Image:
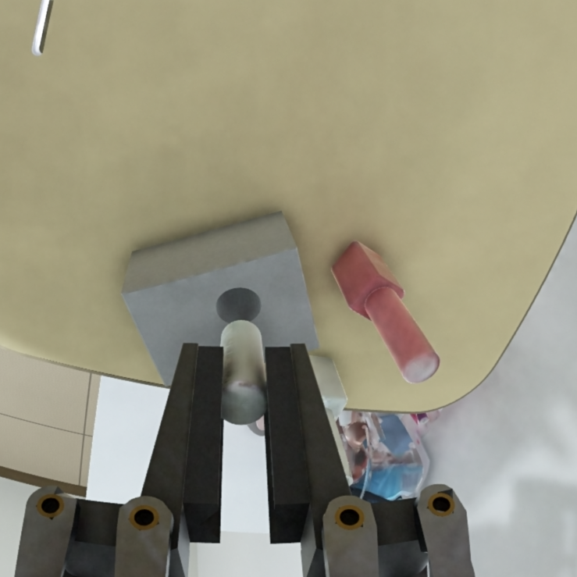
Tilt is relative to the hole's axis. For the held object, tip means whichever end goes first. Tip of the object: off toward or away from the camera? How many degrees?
Away, 14°

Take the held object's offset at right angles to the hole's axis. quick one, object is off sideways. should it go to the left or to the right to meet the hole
to the right

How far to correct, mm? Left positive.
-0.6 mm

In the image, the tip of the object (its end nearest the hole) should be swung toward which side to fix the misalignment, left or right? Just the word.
left
